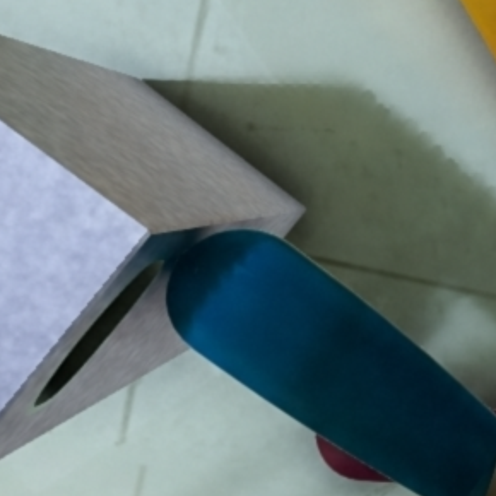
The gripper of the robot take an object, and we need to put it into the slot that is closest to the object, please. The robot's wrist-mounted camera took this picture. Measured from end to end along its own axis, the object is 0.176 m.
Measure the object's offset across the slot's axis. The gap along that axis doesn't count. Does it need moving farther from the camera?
No.

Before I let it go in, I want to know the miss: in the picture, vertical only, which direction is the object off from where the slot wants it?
Up

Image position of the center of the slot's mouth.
[99, 332]

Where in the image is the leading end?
[183, 255]

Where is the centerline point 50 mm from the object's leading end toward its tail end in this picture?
[432, 439]

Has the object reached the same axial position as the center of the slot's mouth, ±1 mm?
Yes

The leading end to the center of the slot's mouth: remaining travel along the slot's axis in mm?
0 mm

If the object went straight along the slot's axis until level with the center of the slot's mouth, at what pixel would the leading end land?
[182, 254]

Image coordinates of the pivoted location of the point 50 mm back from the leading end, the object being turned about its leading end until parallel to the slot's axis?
[433, 440]
